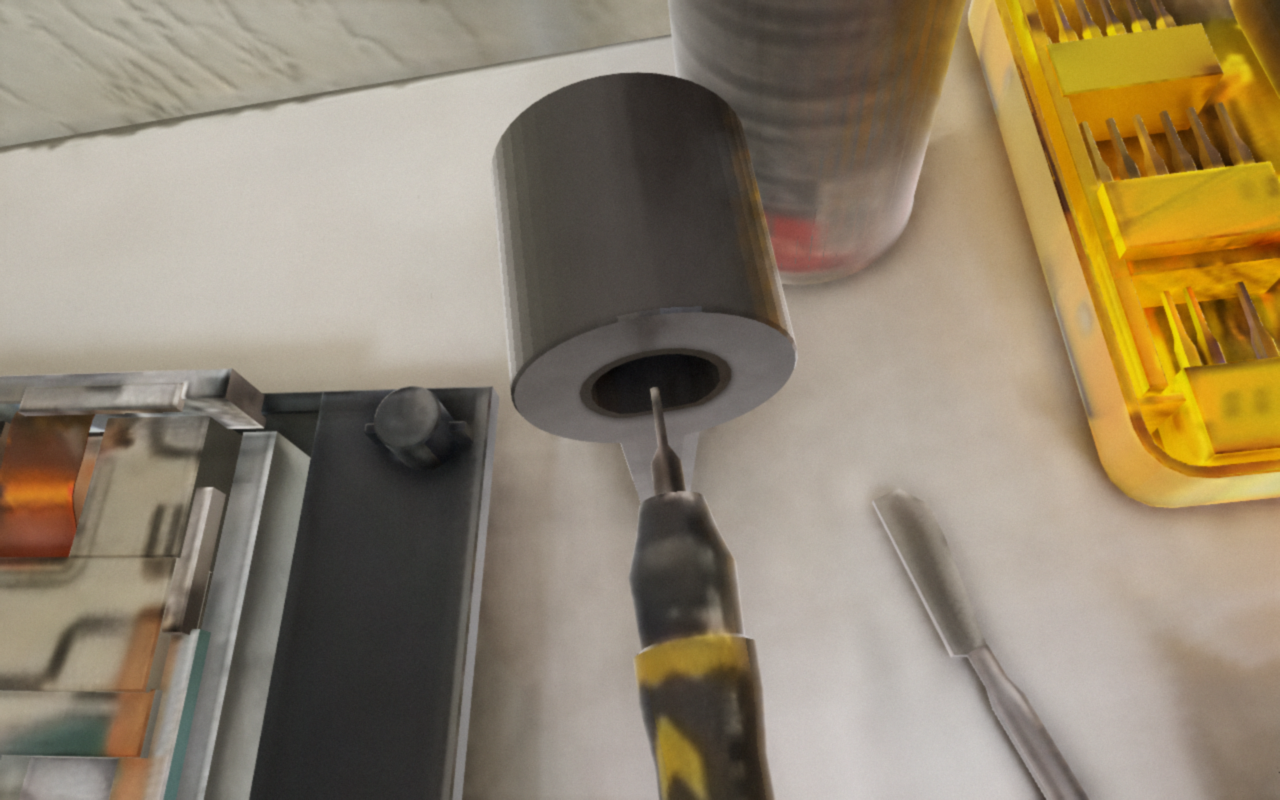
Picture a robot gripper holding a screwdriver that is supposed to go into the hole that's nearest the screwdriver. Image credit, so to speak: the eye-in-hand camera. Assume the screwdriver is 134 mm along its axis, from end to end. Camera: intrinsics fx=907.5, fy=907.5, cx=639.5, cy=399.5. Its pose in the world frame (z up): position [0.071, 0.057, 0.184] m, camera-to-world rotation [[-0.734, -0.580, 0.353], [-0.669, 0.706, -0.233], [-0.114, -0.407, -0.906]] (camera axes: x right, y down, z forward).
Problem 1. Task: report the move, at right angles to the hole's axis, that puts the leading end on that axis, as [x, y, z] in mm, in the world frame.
[-0.1, -0.1, -2.3]
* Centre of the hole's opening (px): (655, 386)
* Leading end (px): (654, 388)
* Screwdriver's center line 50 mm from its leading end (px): (712, 774)
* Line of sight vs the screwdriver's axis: 65°
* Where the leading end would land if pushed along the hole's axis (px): (653, 379)
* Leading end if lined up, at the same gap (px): (657, 395)
